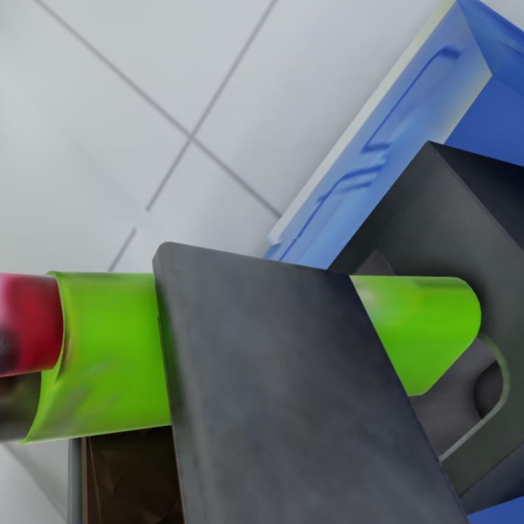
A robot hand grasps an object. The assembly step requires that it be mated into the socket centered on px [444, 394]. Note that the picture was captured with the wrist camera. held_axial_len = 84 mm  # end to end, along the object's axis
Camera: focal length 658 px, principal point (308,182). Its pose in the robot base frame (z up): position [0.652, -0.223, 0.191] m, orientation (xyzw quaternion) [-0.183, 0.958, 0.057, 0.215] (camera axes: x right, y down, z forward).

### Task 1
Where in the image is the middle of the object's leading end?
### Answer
(436,334)
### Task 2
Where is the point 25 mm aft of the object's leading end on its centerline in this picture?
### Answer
(332,339)
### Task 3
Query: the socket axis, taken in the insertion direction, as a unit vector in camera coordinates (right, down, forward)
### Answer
[0.75, 0.13, 0.65]
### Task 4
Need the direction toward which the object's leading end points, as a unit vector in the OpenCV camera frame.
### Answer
[0.79, 0.11, 0.61]
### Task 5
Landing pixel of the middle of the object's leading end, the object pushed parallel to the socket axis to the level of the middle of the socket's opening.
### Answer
(442,334)
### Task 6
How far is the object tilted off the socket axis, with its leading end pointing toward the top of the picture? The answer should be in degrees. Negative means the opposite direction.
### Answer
0
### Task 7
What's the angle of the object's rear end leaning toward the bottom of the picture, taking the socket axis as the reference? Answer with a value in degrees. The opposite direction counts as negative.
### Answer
0
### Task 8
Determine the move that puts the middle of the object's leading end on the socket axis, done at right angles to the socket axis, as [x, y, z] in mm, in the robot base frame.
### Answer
[-4.8, 9.5, 2.2]
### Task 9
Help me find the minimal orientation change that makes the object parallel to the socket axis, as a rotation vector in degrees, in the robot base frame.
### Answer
[2, -3, -1]
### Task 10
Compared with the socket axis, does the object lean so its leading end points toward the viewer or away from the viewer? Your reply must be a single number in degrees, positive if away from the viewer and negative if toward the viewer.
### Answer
-4
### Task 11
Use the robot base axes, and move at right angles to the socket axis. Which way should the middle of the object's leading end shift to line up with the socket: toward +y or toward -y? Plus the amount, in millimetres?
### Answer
9 mm +y
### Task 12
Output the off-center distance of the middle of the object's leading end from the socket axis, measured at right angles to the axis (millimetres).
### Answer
11
